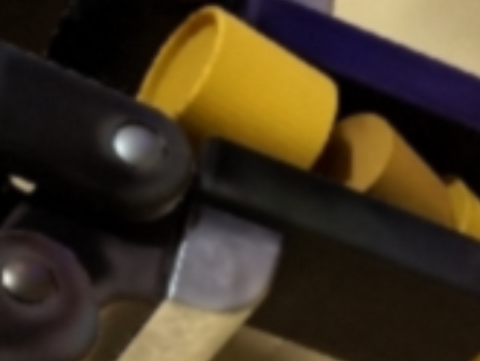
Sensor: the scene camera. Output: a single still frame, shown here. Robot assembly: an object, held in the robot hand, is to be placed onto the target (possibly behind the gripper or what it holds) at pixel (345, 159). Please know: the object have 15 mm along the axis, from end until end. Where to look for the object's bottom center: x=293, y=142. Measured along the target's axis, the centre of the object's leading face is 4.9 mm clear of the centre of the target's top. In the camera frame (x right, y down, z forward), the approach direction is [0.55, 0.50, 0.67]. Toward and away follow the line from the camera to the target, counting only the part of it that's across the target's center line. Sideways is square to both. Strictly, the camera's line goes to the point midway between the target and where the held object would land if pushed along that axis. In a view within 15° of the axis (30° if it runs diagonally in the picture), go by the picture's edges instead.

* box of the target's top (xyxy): [301, 114, 392, 205]
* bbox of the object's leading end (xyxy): [248, 78, 340, 206]
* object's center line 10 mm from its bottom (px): x=217, y=95
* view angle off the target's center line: 50 deg
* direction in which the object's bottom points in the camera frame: [0.78, 0.44, 0.44]
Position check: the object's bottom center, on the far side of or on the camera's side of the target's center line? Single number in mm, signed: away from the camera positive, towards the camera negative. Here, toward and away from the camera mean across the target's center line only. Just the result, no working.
2.1
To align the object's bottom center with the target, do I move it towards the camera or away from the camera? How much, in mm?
2.1 mm towards
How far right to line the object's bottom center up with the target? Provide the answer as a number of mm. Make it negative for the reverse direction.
2.7
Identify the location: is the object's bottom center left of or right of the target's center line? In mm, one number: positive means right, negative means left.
-2.7
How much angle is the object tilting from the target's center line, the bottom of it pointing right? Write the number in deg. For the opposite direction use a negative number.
13
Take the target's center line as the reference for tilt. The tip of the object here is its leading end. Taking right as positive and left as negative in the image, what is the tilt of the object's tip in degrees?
13°
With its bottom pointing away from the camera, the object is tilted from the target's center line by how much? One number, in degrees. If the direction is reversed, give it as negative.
-14
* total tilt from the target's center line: 19 deg
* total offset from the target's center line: 3.5 mm
